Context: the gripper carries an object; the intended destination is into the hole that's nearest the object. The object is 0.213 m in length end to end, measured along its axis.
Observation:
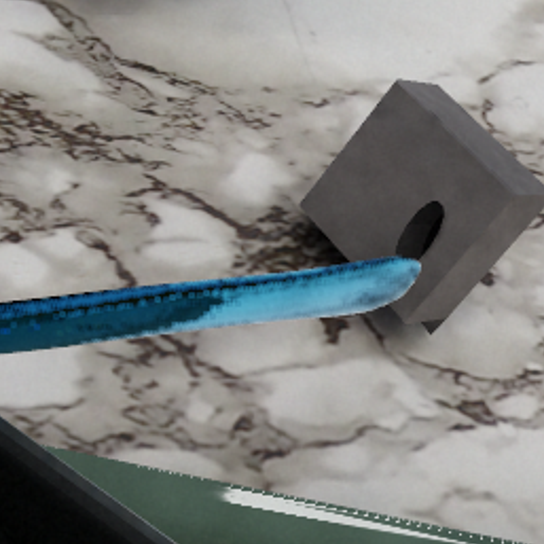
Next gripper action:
Shift the object 8.0 mm up in the image and 6.0 mm farther from the camera. Then push it straight in.
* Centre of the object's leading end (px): (411, 279)
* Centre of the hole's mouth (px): (419, 234)
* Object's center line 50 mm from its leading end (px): (246, 297)
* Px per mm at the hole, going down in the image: 5.4
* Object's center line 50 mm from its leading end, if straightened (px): (244, 294)
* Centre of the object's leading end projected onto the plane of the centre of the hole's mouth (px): (452, 276)
